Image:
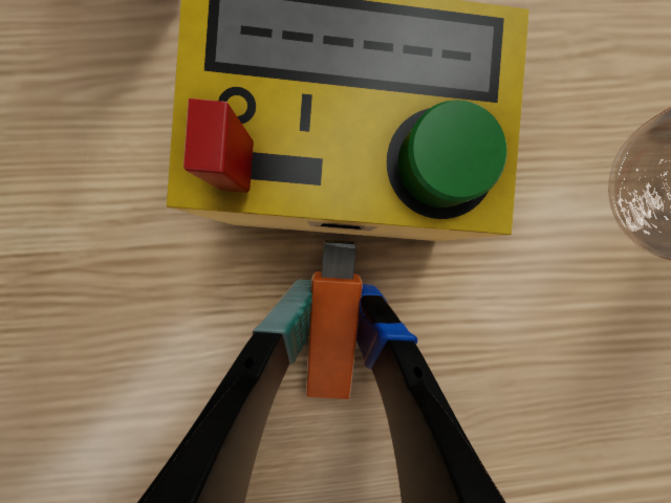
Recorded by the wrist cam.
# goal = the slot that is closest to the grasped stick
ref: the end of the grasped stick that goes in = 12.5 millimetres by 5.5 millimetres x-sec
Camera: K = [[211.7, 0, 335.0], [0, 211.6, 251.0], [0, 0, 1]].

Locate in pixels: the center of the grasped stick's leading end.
(339, 241)

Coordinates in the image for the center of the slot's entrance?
(341, 226)

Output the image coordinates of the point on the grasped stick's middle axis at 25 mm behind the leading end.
(335, 300)

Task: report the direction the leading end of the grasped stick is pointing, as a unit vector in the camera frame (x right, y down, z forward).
[0.07, -0.96, -0.25]

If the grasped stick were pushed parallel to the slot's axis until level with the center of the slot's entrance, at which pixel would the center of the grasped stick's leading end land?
(341, 227)

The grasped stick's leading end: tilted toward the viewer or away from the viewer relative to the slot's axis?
toward

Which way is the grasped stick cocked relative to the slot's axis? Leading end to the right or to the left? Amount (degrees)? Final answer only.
0°

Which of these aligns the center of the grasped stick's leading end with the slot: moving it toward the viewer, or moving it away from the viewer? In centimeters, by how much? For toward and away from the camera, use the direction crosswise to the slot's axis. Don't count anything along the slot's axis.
Hard to tell from this view: somewhere between 1.00 cm toward and 0.50 cm away. A closer look or another angle would help.

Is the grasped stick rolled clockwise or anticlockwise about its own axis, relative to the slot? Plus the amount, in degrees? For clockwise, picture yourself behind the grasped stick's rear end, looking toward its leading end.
anticlockwise, 1°

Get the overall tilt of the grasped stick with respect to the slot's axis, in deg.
14°
